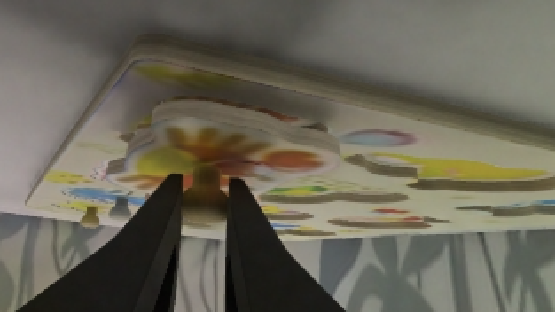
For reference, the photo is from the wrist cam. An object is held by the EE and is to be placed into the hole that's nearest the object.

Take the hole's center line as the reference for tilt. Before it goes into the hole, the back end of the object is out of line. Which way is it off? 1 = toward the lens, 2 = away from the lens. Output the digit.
1

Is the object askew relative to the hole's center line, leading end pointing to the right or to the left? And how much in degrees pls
0°

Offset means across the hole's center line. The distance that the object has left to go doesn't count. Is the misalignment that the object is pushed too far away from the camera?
No

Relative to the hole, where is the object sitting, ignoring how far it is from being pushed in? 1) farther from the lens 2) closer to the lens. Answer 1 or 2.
2

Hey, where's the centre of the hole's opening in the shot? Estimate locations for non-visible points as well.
(215, 135)

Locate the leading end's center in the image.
(213, 157)

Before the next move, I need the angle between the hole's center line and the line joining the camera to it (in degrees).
75°

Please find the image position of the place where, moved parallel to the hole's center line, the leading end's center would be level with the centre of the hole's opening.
(216, 121)
